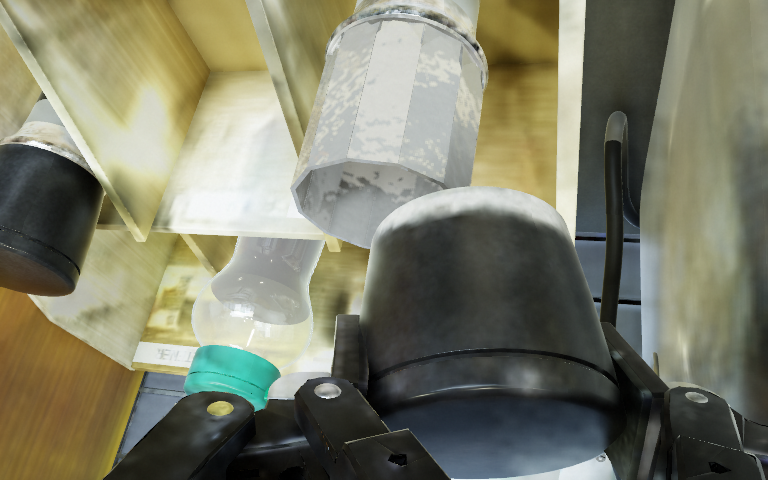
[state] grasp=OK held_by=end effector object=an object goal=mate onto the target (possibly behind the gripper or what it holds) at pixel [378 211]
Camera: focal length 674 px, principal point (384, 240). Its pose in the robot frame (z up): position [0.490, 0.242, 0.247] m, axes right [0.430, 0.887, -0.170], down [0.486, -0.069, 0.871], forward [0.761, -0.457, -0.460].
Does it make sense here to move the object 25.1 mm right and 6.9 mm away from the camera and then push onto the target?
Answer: No. That move goes the wrong way. Tilt the object's tail end 8.9° left and 6.5° away from the camera, pivoting on its leading end. Move the object 25.1 mm left and 6.9 mm away from the camera. Then slide it straight on.
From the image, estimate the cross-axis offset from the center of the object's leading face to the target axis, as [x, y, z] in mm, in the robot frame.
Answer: [-5.5, -25.5, 0.0]
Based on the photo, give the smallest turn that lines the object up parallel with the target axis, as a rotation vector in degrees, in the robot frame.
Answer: [11, 2, 0]
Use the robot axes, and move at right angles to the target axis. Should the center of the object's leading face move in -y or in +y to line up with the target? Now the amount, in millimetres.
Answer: -y, 25.5 mm
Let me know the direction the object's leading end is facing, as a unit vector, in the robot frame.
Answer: [0.03, -0.19, -0.98]
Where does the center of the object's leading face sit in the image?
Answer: (468, 245)
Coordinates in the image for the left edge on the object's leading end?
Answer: (371, 241)
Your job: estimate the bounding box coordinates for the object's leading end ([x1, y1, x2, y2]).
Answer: [372, 184, 568, 293]
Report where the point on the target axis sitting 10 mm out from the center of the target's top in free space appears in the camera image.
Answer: (372, 242)
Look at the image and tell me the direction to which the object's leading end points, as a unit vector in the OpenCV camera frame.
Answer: [0.01, -0.83, 0.56]
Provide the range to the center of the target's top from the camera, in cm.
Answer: 18.6 cm
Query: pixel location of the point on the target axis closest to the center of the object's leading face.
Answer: (372, 241)
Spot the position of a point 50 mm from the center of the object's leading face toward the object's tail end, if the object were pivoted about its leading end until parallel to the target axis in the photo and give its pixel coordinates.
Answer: (443, 440)
